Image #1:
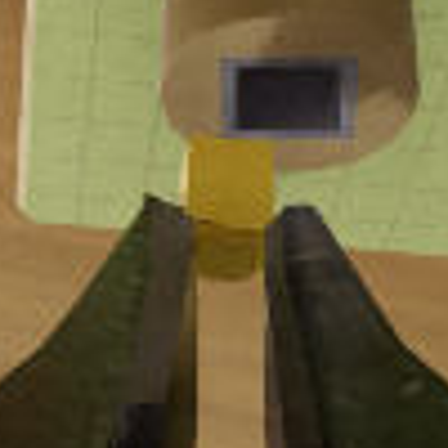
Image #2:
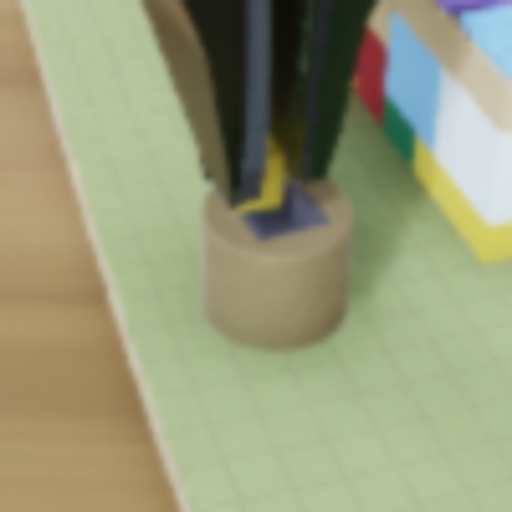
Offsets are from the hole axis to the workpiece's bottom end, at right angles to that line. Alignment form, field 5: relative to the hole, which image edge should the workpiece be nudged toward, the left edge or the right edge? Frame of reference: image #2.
Right edge
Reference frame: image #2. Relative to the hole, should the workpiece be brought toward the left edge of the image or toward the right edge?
It should be brought toward the right edge.
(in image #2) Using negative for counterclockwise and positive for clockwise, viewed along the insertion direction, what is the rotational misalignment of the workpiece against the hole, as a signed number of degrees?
+9°
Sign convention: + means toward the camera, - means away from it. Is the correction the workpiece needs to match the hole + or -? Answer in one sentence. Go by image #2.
The correction is -.
